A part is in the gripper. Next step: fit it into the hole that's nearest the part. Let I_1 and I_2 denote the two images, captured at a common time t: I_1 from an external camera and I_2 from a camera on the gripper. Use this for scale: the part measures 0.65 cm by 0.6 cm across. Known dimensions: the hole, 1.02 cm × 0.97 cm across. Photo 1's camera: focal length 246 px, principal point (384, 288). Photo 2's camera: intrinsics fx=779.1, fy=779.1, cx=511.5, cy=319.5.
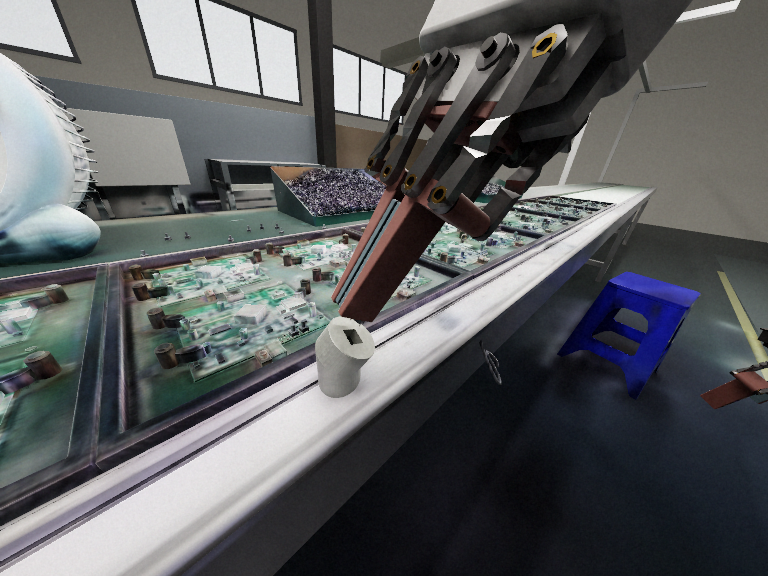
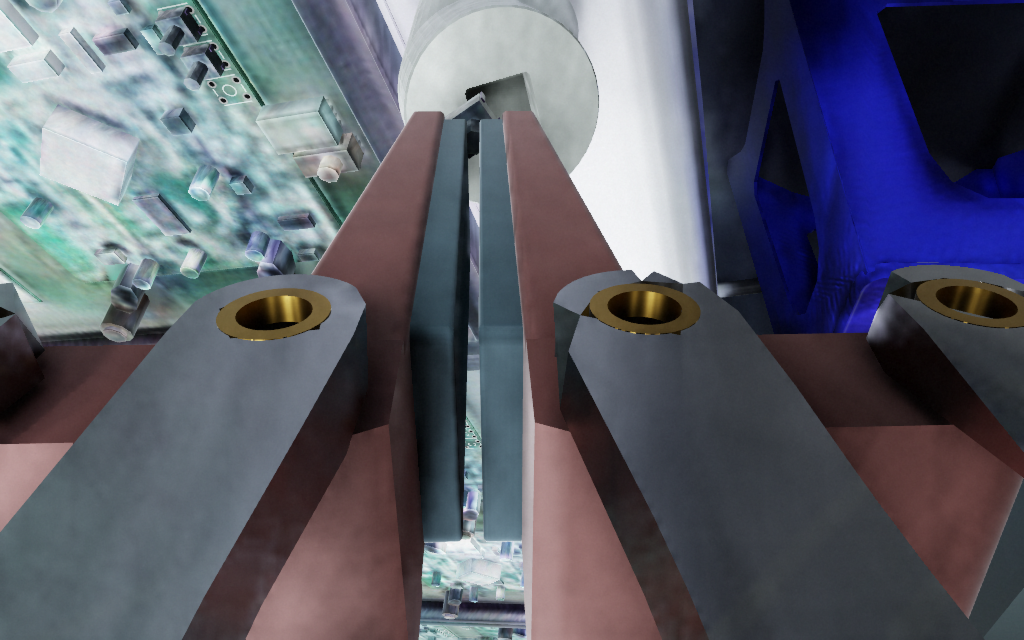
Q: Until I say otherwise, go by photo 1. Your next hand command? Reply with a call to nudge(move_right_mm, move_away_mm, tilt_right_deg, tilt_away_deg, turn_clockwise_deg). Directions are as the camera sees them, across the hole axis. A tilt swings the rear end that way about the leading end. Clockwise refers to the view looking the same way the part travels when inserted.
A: nudge(3.6, -4.3, 9, -3, 21)

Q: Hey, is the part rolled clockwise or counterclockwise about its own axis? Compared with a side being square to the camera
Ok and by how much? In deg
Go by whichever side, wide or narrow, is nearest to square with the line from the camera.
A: Unclear from this view: probably between 42.0° clockwise and 9.0° clockwise. I'd look again from closer, or from another side.
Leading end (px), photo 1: (356, 322)
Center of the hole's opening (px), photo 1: (353, 336)
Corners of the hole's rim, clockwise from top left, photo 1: (342, 329), (355, 328), (363, 342), (350, 344)
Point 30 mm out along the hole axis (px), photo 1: (384, 299)
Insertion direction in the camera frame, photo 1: [-0.58, 0.71, 0.40]
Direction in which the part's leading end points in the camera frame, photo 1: [-0.47, 0.82, 0.34]
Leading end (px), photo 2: (474, 119)
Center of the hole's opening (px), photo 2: (504, 111)
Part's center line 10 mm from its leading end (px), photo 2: (473, 141)
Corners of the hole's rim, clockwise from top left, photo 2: (464, 89), (528, 70), (542, 132), (480, 151)
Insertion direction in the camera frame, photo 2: [-0.19, -0.45, 0.87]
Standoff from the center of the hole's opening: 6.2 mm
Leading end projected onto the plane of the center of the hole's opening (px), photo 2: (468, 110)
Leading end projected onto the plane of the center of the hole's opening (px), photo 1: (351, 328)

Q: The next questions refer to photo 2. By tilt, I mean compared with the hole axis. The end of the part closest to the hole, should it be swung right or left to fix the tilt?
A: It should be swung left.

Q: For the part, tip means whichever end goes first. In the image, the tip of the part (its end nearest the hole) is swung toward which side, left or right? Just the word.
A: right
